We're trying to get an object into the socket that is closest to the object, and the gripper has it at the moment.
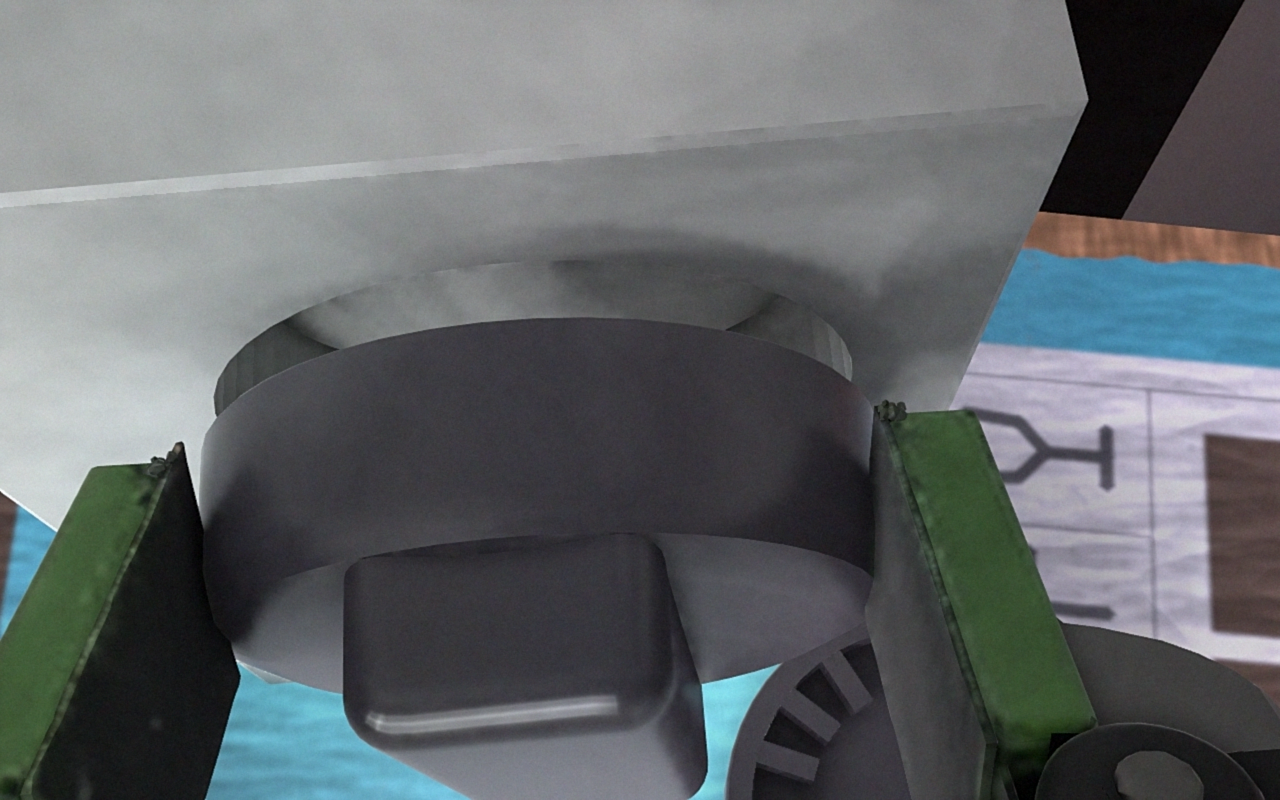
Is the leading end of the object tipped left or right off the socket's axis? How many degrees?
Right, 1°
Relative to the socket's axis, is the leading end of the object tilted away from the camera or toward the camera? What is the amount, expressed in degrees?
Toward, 1°
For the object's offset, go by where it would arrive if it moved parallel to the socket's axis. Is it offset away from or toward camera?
Toward
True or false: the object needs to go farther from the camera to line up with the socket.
True
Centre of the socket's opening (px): (539, 409)
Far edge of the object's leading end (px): (549, 549)
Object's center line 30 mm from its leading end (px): (559, 783)
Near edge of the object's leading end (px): (536, 315)
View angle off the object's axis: 70°
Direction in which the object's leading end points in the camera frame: [-0.07, -0.92, 0.37]
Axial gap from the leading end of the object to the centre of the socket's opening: 7.8 mm
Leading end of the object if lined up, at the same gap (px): (543, 482)
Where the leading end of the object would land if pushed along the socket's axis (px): (540, 381)
